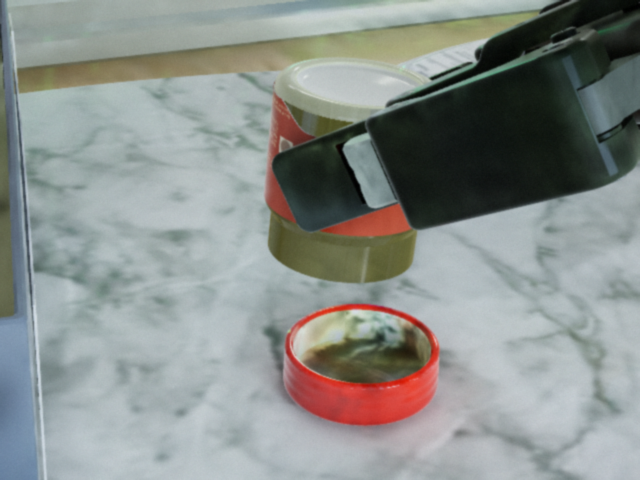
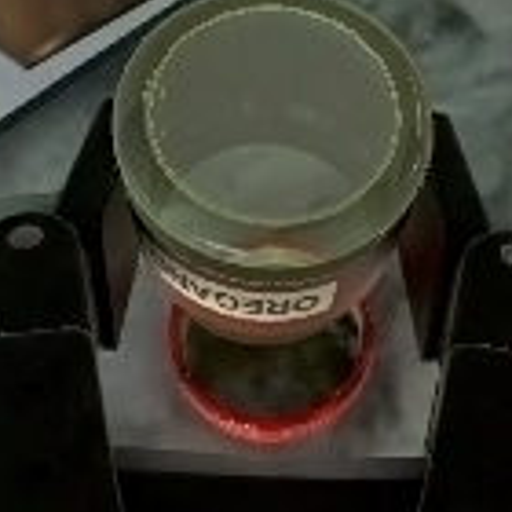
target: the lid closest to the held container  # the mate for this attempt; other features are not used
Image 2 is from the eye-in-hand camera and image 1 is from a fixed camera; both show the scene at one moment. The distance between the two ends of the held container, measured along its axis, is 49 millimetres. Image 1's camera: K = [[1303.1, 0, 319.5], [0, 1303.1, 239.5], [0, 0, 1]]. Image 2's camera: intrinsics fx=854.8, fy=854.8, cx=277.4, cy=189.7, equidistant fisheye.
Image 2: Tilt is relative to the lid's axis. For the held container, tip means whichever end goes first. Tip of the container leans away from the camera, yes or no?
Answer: Yes
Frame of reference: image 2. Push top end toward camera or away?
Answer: away
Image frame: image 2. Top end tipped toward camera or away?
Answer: toward
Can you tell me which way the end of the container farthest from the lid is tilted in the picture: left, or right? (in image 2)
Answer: Right
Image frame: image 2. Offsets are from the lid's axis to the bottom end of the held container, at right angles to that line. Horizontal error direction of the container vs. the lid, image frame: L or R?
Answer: R
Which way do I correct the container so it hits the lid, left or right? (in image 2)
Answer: left
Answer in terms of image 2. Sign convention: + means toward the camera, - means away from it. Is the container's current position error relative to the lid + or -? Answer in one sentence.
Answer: The error is -.
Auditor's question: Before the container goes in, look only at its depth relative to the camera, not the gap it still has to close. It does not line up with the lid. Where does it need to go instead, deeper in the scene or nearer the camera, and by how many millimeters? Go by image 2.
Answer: Nearer the camera, 7.7 mm
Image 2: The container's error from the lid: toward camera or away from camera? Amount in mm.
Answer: Away from camera, 7.7 mm.
